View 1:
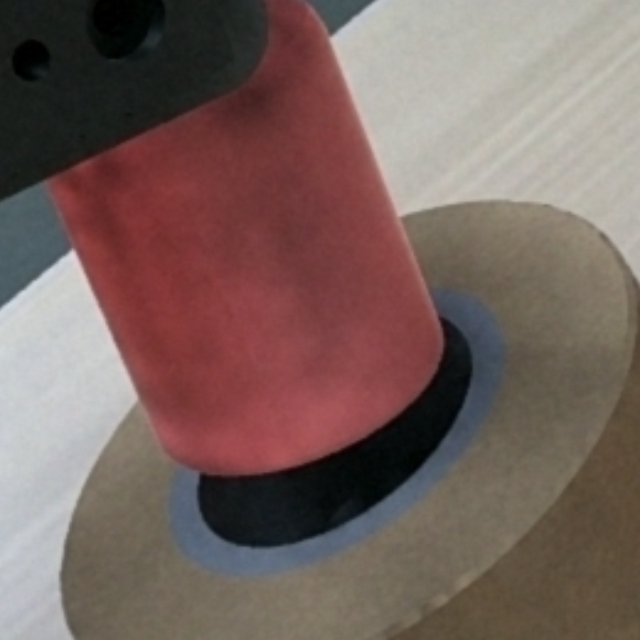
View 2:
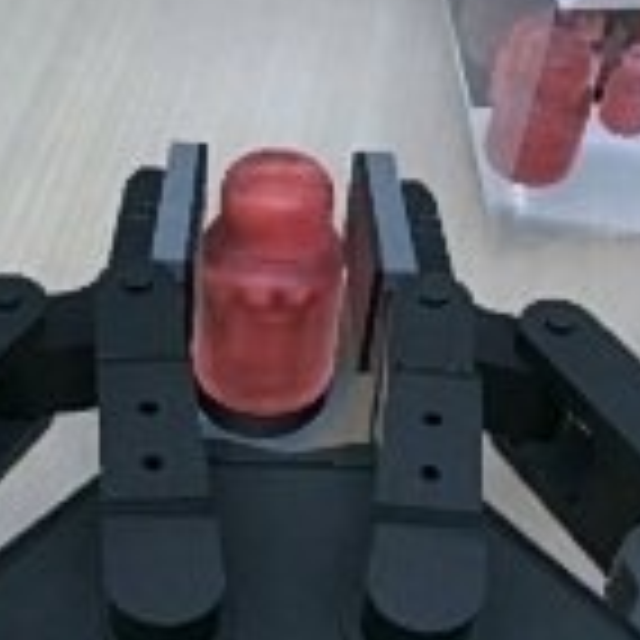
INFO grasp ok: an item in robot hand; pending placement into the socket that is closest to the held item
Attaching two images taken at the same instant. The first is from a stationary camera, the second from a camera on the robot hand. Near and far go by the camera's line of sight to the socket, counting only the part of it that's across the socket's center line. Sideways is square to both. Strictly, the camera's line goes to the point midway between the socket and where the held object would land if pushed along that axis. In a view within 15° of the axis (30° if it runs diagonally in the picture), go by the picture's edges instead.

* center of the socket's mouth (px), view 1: (331, 425)
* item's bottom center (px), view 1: (301, 389)
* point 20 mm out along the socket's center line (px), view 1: (219, 277)
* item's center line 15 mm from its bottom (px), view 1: (246, 255)
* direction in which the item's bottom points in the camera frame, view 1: [0.32, 0.82, 0.47]
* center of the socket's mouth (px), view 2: (260, 374)
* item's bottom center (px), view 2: (263, 364)
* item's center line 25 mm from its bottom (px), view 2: (270, 281)
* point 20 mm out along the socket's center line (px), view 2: (263, 329)
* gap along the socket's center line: 5.5 mm
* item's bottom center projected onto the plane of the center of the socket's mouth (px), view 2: (262, 376)
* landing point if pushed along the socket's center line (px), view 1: (331, 428)

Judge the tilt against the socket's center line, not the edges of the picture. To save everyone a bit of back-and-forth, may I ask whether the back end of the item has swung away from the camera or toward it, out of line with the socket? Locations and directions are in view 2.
Away

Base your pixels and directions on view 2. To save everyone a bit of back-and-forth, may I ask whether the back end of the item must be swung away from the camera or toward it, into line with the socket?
Toward

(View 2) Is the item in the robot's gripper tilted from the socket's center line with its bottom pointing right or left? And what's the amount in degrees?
1 deg left

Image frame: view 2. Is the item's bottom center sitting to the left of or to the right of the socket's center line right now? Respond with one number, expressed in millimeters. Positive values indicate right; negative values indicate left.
0.4

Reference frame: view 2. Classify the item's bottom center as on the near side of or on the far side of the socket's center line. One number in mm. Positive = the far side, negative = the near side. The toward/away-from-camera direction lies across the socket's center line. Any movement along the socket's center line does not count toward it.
-0.3

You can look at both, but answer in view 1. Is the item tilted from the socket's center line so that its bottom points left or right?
left

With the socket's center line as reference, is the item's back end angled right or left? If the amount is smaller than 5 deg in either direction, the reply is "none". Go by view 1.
right
